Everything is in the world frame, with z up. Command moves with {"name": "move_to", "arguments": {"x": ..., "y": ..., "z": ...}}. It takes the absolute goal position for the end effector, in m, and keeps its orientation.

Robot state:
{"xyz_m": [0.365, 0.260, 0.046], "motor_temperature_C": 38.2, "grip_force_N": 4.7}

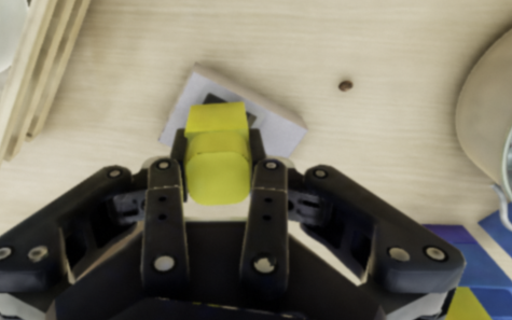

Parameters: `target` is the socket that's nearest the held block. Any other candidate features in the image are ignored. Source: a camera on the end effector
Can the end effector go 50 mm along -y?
{"name": "move_to", "arguments": {"x": 0.365, "y": 0.210, "z": 0.046}}
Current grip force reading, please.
4.7 N
